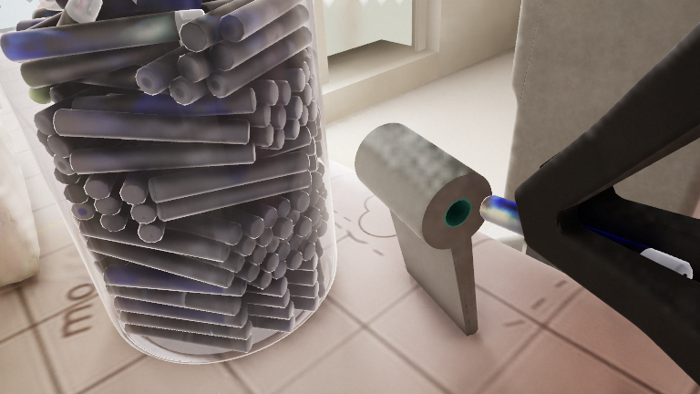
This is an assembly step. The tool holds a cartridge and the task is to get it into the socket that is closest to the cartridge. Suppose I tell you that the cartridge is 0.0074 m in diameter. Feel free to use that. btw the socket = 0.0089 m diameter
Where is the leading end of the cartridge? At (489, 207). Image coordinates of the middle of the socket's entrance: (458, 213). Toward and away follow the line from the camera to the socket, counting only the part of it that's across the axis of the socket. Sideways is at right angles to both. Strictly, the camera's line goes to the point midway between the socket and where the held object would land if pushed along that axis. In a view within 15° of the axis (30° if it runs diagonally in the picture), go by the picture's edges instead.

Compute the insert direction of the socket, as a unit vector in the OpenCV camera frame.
[-0.45, -0.46, 0.76]
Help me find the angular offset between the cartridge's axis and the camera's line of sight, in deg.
45°
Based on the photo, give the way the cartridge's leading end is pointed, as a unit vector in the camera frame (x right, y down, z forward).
[-0.43, -0.24, 0.87]
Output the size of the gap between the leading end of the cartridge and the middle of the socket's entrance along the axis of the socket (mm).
11.7 mm
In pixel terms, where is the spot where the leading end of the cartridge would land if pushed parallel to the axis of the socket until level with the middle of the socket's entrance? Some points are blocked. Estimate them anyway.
(462, 188)
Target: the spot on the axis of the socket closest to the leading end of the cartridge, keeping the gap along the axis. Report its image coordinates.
(483, 233)
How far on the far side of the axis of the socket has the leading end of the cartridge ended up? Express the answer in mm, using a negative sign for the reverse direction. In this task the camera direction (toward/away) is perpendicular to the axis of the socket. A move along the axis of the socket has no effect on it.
-5.4
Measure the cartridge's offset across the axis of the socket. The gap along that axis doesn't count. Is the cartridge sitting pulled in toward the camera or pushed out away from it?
Pulled in toward the camera, 5.4 mm.
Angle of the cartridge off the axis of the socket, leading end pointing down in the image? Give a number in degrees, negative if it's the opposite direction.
+11
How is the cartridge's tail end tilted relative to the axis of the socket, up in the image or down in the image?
Up
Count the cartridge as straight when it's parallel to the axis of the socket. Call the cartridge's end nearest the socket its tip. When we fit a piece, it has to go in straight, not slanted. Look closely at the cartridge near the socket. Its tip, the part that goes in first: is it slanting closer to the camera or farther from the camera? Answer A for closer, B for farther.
B
